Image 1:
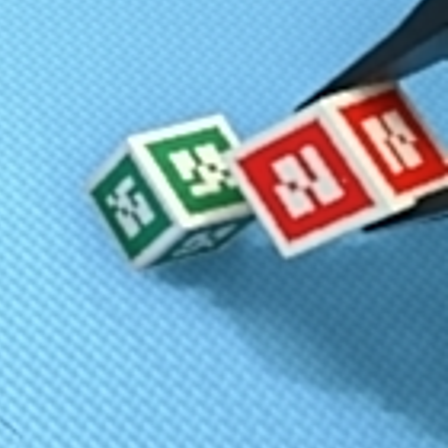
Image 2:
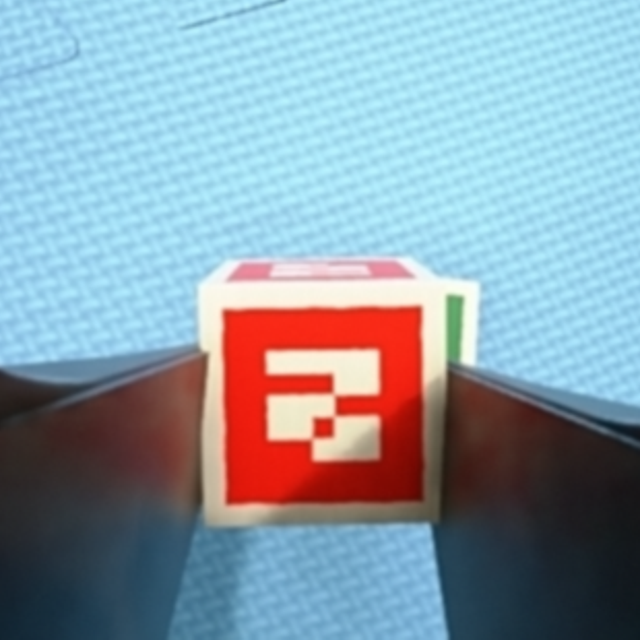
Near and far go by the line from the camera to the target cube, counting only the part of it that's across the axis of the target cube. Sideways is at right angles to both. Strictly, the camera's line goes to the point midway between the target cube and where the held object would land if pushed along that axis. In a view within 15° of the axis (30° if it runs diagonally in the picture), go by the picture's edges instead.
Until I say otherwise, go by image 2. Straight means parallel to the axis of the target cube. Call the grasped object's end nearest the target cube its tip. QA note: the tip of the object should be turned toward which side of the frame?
Left
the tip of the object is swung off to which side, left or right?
right
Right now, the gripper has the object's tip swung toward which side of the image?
Right
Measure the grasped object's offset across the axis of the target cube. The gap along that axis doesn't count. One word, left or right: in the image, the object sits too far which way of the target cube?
left
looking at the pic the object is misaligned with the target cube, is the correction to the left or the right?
to the right
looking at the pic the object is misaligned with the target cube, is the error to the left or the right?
to the left
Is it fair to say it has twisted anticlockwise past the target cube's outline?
Yes
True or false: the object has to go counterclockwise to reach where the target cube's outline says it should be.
False.
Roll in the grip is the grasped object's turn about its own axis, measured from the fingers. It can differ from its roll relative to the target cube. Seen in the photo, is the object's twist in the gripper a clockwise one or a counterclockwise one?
It's a counterclockwise twist.
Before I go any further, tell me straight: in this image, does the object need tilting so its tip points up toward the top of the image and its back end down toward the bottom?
No
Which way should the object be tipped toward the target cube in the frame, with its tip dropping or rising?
dropping
